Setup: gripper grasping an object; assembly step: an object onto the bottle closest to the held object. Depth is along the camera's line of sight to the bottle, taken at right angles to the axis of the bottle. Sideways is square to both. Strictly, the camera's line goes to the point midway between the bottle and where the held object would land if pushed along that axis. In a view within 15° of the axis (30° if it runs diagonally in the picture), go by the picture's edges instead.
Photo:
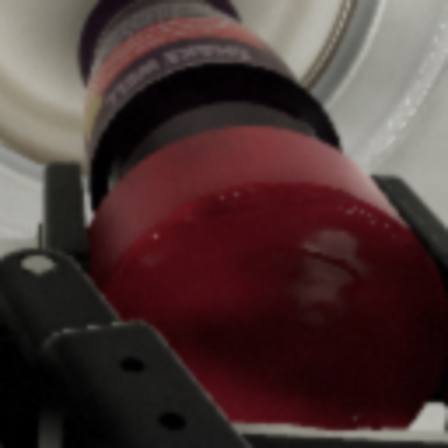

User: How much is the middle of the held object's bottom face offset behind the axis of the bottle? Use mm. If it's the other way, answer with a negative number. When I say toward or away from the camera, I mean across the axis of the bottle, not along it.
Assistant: -4
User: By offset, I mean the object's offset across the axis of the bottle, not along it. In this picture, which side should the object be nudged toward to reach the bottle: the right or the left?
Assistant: It should be nudged toward the right.
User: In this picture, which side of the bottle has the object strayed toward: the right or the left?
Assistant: It has strayed toward the left.
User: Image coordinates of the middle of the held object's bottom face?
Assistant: (236, 274)
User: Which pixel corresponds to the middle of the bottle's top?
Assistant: (225, 208)
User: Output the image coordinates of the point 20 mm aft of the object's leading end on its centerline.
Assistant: (264, 346)
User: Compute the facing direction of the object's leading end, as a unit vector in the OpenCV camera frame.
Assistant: [0.02, -0.37, 0.93]
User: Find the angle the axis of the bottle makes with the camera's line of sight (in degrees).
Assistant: 27°
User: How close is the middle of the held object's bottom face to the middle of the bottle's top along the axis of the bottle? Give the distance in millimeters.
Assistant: 30 mm
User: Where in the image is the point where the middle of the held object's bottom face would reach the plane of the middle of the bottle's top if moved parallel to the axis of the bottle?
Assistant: (206, 193)
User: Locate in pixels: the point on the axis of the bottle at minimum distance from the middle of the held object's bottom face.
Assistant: (260, 292)
